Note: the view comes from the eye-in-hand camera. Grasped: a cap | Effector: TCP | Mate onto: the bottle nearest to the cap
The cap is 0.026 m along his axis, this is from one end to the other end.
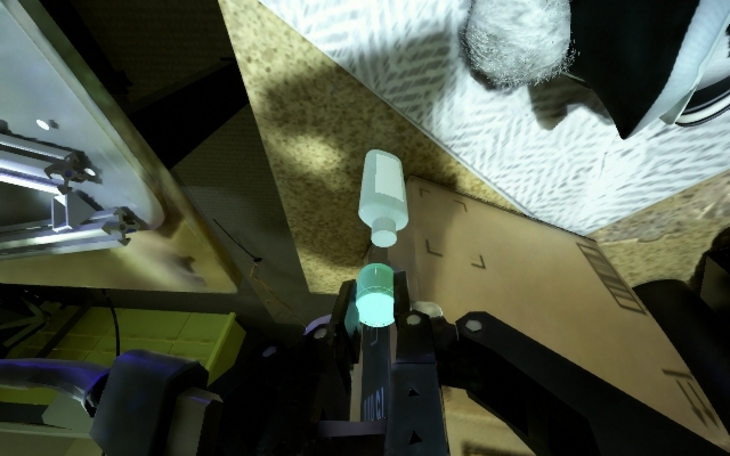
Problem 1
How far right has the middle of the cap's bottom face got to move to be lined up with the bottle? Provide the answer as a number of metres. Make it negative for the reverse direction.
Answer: 0.0041
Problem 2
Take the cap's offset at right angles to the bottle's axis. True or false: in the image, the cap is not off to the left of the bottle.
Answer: False
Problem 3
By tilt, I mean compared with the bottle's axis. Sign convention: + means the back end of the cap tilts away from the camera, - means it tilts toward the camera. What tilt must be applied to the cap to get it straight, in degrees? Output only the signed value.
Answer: +21
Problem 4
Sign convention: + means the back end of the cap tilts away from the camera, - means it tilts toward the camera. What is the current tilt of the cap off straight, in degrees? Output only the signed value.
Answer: -21
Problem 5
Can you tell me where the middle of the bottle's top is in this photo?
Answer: (383, 239)
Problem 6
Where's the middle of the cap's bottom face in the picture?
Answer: (377, 278)
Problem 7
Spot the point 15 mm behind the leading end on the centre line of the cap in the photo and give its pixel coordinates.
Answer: (376, 296)
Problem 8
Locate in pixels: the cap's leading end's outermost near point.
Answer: (377, 262)
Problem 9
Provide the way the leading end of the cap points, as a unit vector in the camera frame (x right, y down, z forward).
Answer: [0.05, -0.43, 0.90]
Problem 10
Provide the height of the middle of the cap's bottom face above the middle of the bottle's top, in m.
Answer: 0.0327
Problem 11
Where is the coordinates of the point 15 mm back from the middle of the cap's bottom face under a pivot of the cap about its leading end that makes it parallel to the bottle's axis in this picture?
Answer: (376, 302)
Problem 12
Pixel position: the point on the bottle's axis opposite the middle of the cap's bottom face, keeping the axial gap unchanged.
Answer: (383, 280)
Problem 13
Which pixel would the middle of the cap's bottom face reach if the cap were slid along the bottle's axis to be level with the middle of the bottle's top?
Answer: (377, 237)
